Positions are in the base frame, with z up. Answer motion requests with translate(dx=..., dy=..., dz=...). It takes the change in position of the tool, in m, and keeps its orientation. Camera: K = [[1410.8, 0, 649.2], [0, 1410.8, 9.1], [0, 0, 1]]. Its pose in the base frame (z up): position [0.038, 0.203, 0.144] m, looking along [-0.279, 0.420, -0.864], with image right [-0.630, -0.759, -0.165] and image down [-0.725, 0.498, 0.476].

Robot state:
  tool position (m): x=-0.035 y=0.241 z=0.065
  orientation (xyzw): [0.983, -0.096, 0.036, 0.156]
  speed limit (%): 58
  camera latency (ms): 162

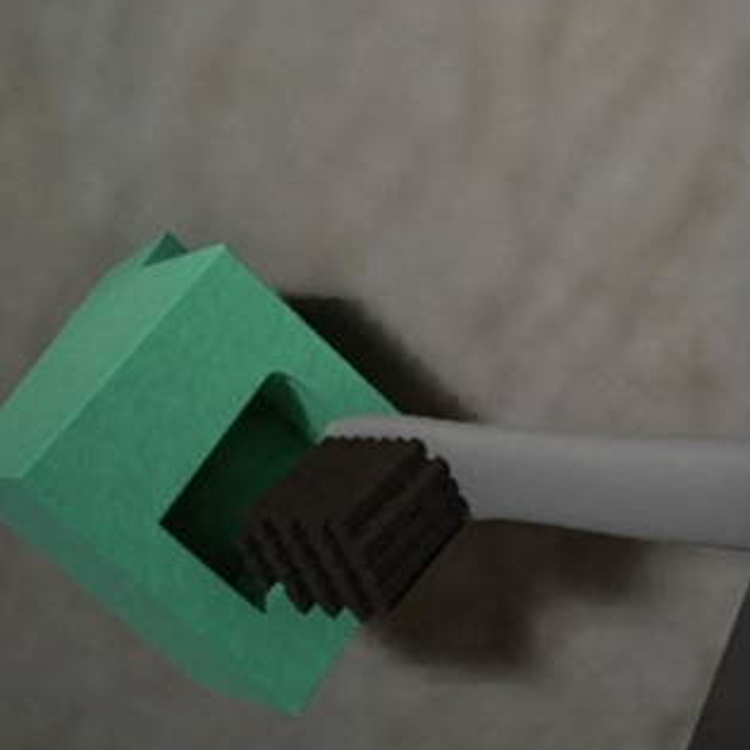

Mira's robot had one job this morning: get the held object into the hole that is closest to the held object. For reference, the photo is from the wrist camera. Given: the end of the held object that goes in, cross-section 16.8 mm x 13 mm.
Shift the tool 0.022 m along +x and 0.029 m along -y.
translate(dx=0.022, dy=-0.029, dz=0.000)
